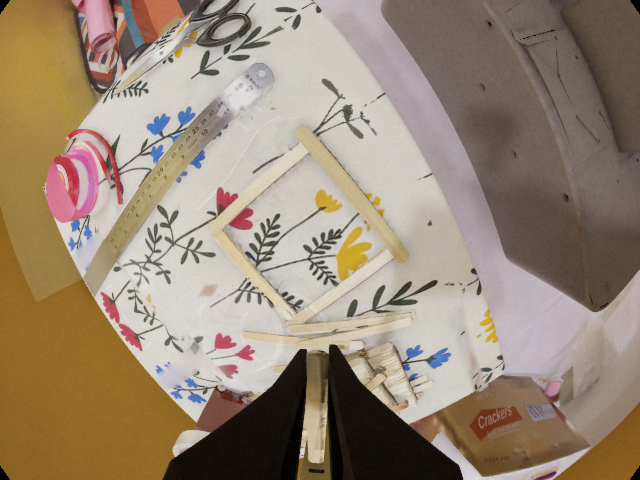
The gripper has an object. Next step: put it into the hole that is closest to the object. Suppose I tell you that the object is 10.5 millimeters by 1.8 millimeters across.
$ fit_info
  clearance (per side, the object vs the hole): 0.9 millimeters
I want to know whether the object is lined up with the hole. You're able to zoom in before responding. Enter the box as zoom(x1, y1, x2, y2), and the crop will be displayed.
zoom(250, 380, 350, 480)
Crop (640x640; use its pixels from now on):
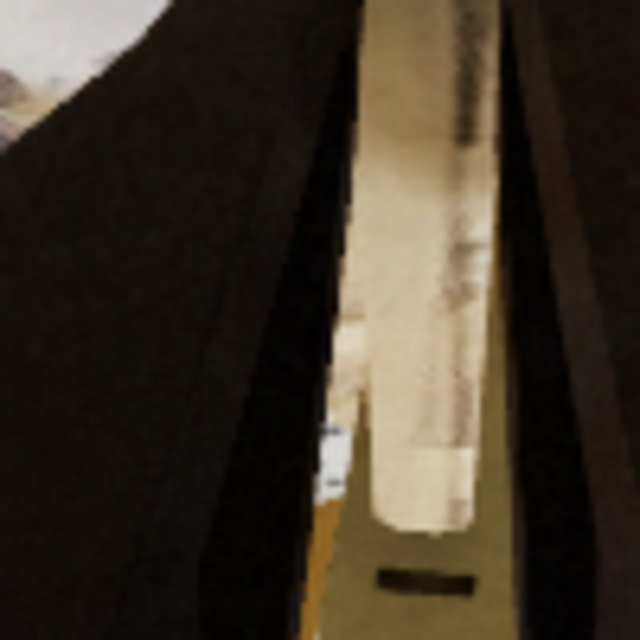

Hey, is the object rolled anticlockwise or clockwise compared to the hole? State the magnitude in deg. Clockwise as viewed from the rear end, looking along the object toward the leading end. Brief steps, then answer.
Across its leading end, its midline runs from [389, 523] to [456, 527]
Matched to the hole, that would run from [389, 522] to [456, 528]
So it's rolled about 2° anticlockwise
Final answer: 2° anticlockwise

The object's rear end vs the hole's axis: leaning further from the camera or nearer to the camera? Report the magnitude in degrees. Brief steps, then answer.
If it were straight, the object would be seen about 30° from end-on
It's seen about 21° from end-on
Its rear end leans 30 - 21 = 9° nearer to the camera, so its leading end points further from the camera
Final answer: 9° nearer

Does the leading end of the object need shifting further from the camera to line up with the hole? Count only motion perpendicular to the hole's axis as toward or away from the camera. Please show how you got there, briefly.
Leading end at [423, 525], hole at [425, 583]
Gap along the axis ≈ 20.8 mm
Pushed straight in, it lands at [425, 602]
Its miss has a component of 19.3 px nearer to the camera
Scale that way ≈ 6.61 px/mm
Offset = 19.3 / 6.61 = 2.9 mm
Final answer: Yes

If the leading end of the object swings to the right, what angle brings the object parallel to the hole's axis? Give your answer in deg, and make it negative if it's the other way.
1
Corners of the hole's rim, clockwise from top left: [376, 567], [477, 575], [475, 598], [372, 590]
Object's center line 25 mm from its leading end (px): [424, 444]
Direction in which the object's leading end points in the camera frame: [-0.02, 0.93, 0.37]
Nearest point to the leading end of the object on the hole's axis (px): [422, 505]
